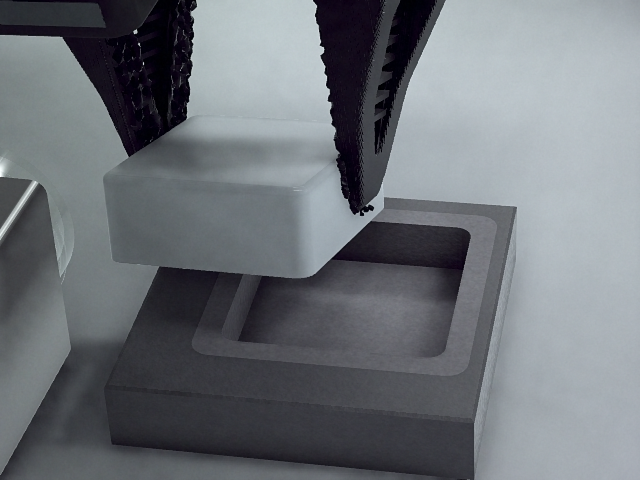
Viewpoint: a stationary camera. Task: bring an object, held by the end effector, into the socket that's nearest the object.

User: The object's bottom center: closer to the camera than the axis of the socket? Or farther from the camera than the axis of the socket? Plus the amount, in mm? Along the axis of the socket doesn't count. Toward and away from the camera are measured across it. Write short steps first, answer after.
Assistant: Bottom at (251,232), socket at (350,282)
Gap along the axis ≈ 9.9 mm
Pushed straight in, it lands at (253,261)
Its miss has a component of 26.2 px farther from the camera
Scale that way ≈ 2.11 px/mm
Offset = 26.2 / 2.11 = 12.4 mm
=> Farther, 12.4 mm

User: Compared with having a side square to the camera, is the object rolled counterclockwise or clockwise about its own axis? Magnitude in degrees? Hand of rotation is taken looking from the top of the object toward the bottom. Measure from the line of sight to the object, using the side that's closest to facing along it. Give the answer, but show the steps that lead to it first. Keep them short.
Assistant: Across its bottom, its midline runs from (155,224) to (351,240)
Square to the camera, that would run from (143,241) to (357,223)
So it's rolled about 26° clockwise
=> Clockwise, 26°

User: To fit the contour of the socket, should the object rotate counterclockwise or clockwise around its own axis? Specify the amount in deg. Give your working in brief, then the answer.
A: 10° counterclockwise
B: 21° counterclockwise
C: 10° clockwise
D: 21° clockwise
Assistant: Across its bottom, its midline runs from (155,224) to (351,240)
Matched to the socket, that would run from (148,231) to (356,233)
So it's rolled about 10° clockwise
=> A

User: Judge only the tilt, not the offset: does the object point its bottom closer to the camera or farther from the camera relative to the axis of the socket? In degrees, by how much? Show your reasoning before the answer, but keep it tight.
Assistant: If it were straight, the object would be seen about 56° from end-on
It's seen about 70° from end-on
Its top leans 70 - 56 = 14° farther from the camera, so its bottom points closer to the camera
=> Closer, 14°

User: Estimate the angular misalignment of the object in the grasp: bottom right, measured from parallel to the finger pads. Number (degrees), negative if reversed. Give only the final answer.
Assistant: 0

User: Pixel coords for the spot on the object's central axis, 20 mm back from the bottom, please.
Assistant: (245,163)

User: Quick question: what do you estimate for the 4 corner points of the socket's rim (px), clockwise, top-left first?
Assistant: (267,213), (472,228), (443,359), (217,339)

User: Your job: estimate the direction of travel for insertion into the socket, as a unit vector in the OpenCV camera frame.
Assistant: [0.04, 0.82, 0.57]

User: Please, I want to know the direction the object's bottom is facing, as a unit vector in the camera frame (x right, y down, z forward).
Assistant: [0.06, 0.94, 0.34]

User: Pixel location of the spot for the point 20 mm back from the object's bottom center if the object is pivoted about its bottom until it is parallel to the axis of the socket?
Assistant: (246,171)
